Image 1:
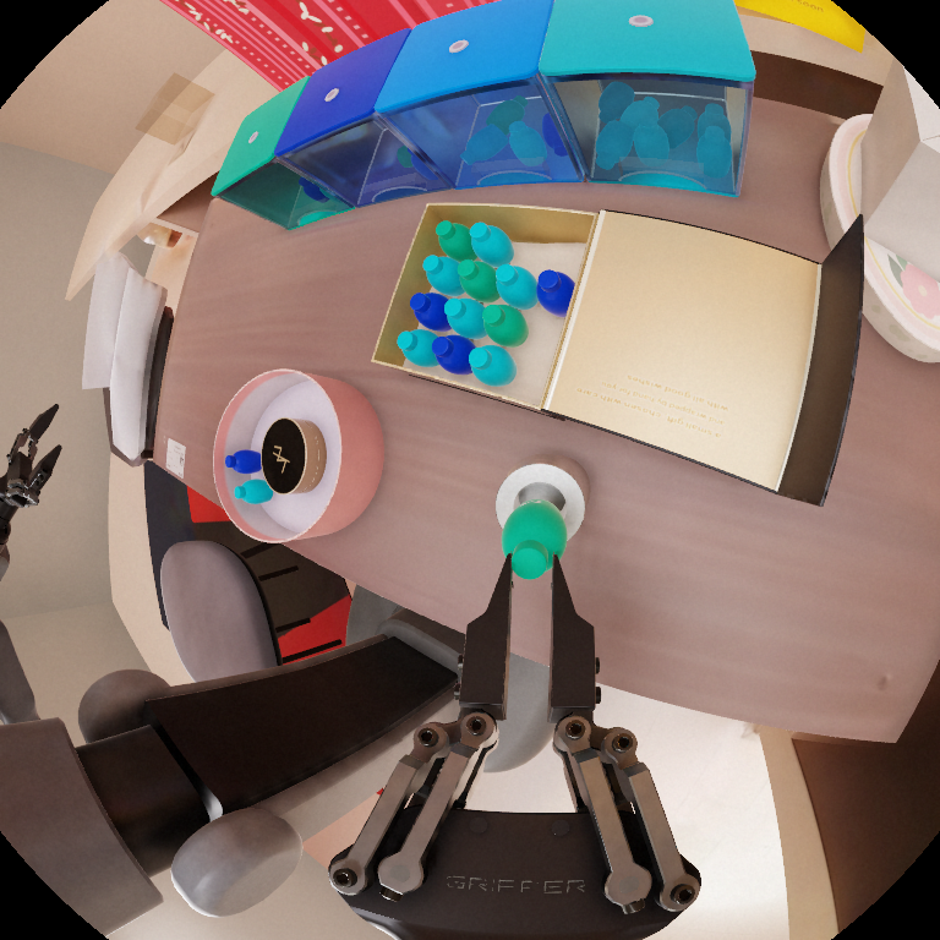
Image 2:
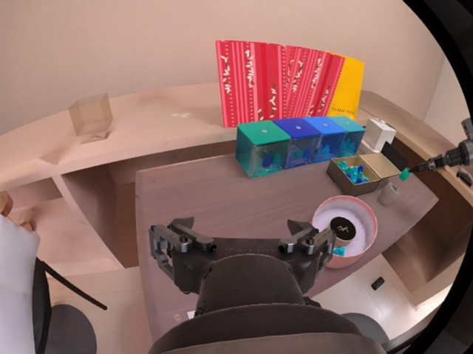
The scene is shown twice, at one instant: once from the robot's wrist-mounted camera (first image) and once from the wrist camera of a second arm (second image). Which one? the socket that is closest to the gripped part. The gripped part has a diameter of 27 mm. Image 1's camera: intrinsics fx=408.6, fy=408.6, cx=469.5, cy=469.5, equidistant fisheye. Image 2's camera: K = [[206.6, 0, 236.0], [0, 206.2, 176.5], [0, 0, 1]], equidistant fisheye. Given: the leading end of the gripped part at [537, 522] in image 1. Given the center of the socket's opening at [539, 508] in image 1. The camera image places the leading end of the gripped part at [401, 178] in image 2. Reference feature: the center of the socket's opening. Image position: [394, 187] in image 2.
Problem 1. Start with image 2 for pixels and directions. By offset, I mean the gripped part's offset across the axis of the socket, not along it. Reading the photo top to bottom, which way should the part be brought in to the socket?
Toward the bottom
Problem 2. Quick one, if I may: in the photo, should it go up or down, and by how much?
Down, 4.7 mm
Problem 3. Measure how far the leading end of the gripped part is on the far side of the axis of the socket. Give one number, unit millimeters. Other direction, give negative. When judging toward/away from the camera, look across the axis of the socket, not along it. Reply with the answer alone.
+1.2
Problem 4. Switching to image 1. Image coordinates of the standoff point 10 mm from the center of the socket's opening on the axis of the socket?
[538, 513]
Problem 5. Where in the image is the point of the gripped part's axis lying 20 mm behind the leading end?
[533, 540]
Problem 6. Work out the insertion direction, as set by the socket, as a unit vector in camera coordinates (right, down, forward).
[0.22, -0.21, 0.95]
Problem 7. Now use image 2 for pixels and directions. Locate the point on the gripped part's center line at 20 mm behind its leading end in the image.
[405, 174]
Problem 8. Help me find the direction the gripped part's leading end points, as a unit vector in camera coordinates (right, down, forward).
[-0.36, 0.65, 0.67]
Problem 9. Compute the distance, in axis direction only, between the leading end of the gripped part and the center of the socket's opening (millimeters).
36.8
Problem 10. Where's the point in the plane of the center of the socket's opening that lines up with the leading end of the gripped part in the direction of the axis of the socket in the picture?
[393, 186]
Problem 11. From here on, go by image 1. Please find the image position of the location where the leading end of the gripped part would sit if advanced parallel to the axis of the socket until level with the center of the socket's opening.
[542, 499]
